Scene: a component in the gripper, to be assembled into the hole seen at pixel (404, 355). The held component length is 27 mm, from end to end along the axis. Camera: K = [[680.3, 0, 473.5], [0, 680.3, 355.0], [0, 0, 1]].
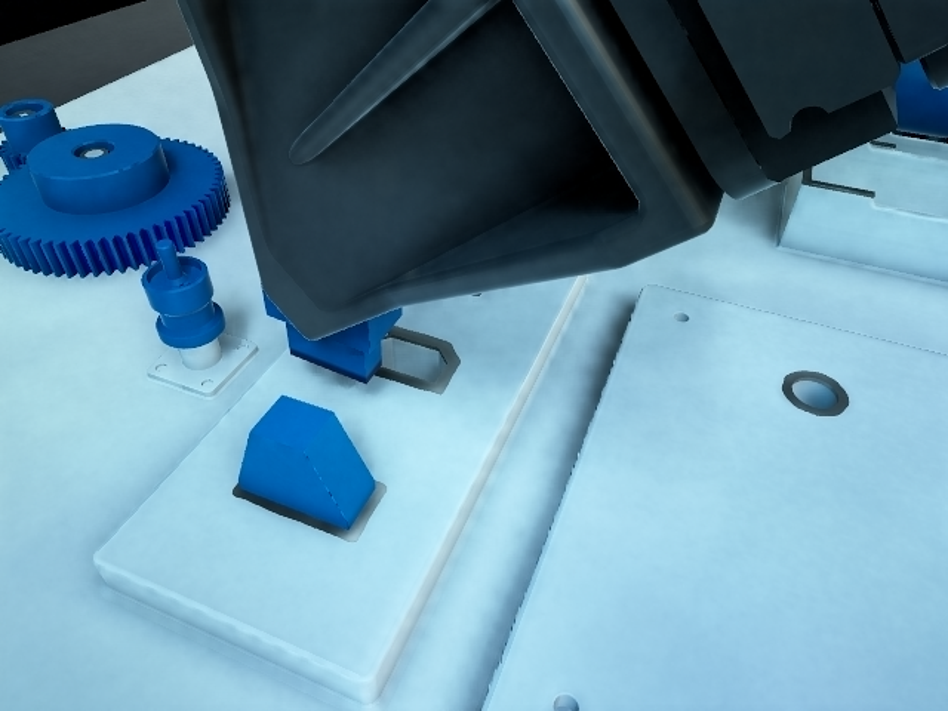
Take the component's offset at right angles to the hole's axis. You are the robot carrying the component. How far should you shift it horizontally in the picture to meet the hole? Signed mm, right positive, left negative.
+12.9 mm

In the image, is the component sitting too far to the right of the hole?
No

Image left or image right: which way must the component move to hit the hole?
Image right

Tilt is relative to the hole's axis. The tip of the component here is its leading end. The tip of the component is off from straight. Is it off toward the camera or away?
away

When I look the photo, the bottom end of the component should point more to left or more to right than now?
right

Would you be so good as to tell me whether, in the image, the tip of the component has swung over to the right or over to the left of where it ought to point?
It has swung 2.9° over to the left.

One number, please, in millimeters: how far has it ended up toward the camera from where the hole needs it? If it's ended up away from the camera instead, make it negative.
+7.7 mm

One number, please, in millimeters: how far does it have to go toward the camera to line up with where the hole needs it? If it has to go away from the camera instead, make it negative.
-7.7 mm
